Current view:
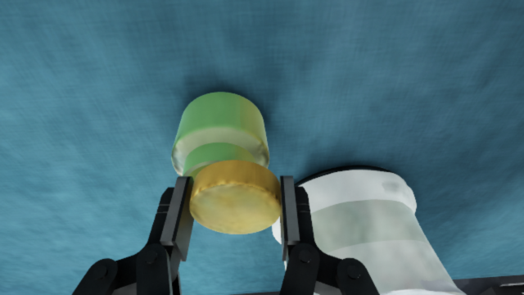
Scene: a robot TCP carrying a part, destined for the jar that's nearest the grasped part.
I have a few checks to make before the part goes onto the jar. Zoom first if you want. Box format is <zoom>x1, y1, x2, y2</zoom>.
<zoom>100, 65, 330, 295</zoom>
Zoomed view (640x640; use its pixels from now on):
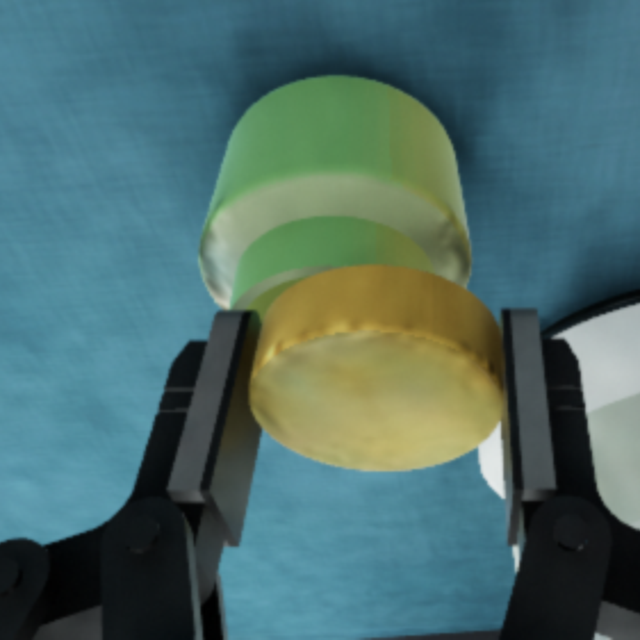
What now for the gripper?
Swing the part's tail end 3.5 degrees right, pivoting on its leading end. Shift the part 9.5 mm left and 1.5 mm away from the camera. Then push it straight on.
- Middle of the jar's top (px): (334, 336)
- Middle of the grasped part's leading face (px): (382, 344)
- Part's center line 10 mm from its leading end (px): (379, 387)
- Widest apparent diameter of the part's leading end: 240 px
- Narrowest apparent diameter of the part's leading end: 146 px
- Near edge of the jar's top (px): (333, 264)
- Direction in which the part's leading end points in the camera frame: [0.00, -0.70, 0.71]
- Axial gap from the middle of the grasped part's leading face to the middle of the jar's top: 3.1 mm
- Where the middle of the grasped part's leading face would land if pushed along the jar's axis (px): (382, 332)
